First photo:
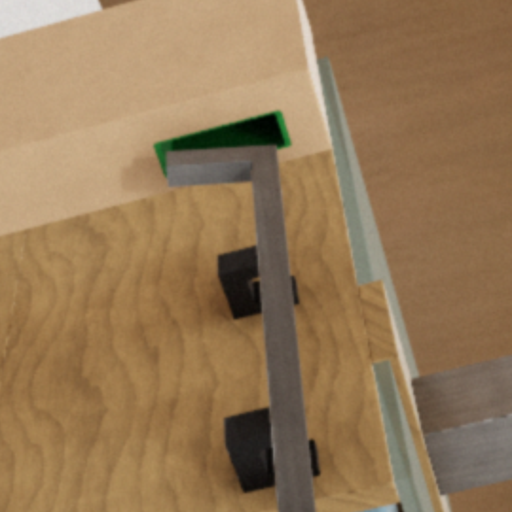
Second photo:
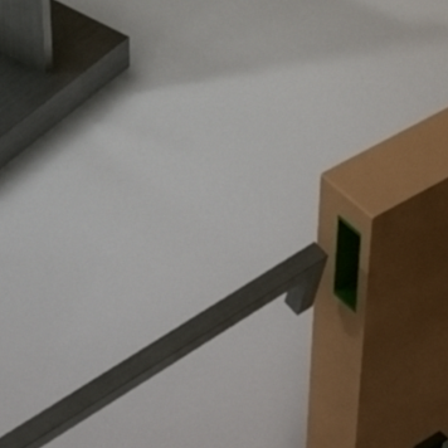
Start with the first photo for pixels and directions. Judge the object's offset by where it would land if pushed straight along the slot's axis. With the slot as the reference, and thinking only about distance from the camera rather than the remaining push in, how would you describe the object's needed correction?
Further from the camera
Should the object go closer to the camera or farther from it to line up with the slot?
Farther
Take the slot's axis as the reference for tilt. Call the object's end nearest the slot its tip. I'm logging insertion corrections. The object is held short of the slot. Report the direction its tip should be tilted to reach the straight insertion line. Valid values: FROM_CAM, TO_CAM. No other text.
FROM_CAM
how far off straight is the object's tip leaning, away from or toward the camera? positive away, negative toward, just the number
-3.4°
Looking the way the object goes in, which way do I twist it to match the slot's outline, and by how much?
Counterclockwise, 13.1°
